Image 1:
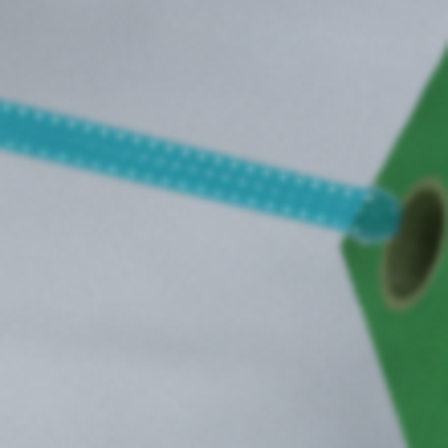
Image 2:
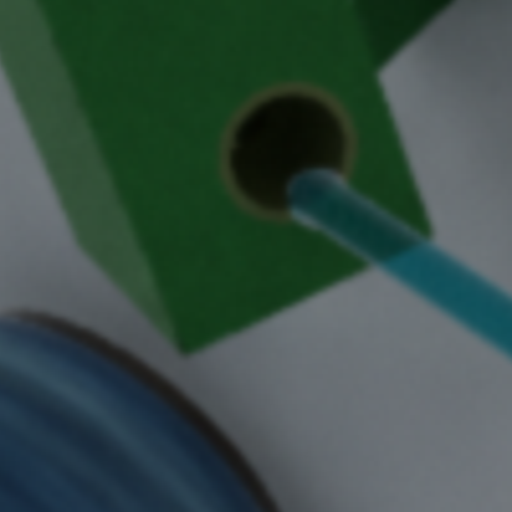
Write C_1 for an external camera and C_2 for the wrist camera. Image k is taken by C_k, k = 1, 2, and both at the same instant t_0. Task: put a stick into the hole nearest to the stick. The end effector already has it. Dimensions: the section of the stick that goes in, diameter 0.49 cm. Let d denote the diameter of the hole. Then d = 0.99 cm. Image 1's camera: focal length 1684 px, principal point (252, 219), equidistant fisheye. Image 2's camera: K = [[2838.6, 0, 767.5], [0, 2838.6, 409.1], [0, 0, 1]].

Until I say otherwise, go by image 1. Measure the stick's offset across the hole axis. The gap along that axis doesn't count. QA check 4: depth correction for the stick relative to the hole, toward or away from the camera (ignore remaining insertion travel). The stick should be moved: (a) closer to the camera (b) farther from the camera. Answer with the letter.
a

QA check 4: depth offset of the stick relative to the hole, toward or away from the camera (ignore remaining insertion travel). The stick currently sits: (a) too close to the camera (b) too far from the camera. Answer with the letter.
b

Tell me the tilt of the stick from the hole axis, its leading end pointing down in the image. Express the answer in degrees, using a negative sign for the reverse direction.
-3

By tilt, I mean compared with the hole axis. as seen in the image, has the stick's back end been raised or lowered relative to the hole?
it's been lowered.

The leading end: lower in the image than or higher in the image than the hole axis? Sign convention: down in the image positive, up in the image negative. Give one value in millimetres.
-1

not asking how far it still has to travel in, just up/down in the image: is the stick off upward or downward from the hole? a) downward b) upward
b

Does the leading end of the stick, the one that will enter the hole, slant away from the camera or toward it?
toward

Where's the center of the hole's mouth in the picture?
(414, 243)

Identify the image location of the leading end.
(397, 221)

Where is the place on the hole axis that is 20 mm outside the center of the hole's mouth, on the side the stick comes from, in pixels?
(200, 179)

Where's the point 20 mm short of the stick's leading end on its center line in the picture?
(181, 168)

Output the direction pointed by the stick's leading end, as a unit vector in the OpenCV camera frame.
[0.92, 0.22, 0.31]

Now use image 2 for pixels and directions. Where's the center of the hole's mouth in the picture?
(288, 153)

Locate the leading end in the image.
(305, 189)

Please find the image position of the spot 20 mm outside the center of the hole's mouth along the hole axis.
(381, 228)

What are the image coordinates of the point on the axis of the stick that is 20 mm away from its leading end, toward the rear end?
(413, 260)

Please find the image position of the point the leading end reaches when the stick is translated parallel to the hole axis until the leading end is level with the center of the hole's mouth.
(302, 186)

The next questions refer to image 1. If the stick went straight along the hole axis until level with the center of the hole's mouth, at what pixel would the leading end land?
(405, 223)
